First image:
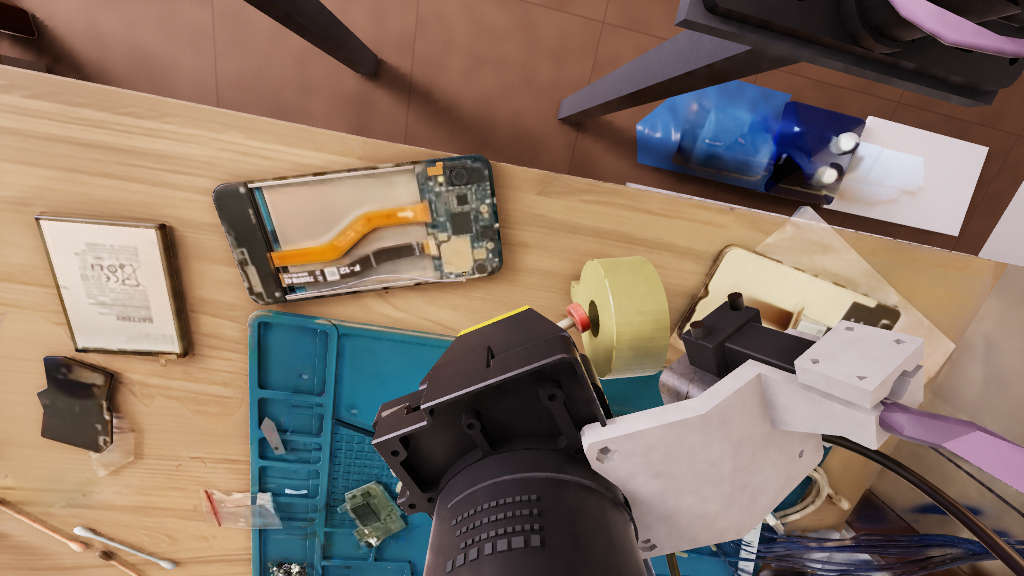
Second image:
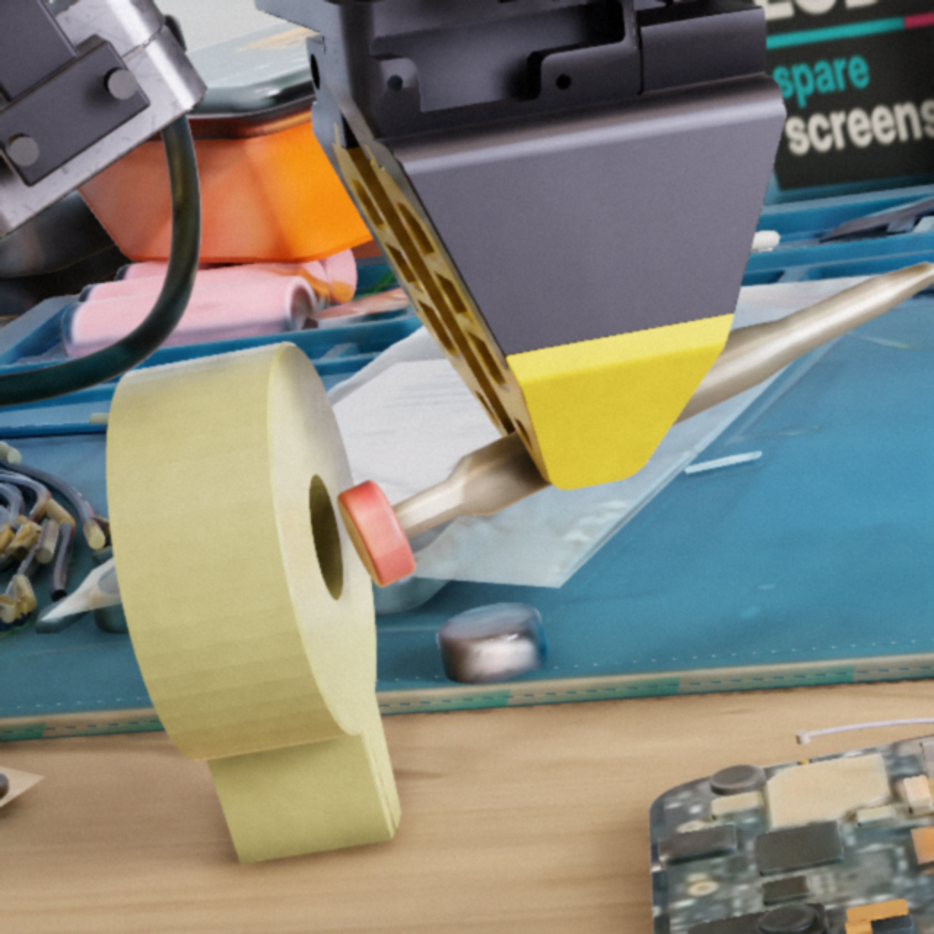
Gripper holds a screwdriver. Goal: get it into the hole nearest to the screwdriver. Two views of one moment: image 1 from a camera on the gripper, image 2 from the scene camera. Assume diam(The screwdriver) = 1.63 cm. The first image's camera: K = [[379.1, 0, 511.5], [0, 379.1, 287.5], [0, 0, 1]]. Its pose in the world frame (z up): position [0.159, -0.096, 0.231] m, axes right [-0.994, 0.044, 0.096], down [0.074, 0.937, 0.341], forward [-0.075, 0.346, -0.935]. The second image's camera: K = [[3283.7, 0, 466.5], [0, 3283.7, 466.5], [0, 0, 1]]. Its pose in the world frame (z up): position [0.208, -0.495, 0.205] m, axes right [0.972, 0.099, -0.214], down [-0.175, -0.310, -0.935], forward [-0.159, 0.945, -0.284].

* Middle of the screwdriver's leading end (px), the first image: (583, 315)
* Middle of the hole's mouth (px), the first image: (593, 318)
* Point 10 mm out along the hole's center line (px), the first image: (575, 320)
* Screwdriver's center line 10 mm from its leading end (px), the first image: (567, 323)
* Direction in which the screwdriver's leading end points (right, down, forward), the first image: [0.88, -0.46, 0.09]
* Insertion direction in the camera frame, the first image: [0.99, -0.07, 0.08]
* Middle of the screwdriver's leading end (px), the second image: (357, 542)
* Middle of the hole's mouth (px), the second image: (326, 537)
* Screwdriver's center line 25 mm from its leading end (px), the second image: (499, 475)
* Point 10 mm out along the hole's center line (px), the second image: (387, 526)
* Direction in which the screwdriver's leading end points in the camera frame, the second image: [-0.89, 0.42, -0.15]
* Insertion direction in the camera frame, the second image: [-0.97, 0.17, 0.16]
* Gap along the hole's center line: 5.1 mm
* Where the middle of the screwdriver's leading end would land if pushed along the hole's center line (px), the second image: (326, 547)
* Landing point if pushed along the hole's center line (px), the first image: (593, 314)

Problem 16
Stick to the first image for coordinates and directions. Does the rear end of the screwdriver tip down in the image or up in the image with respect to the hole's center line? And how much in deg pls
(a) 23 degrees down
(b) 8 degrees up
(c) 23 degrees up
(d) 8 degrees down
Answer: a

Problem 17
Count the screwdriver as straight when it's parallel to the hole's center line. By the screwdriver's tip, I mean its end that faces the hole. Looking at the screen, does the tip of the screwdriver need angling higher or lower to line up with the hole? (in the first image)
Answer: Lower

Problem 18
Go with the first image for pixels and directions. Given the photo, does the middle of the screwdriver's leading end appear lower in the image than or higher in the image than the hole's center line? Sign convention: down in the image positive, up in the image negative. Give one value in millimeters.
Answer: -2.4

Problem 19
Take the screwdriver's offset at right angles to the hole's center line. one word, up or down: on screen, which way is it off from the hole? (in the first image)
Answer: up

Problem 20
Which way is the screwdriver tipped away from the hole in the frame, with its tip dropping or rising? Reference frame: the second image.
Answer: dropping

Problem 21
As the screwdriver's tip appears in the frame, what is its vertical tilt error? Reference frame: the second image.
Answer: Tip tilted down
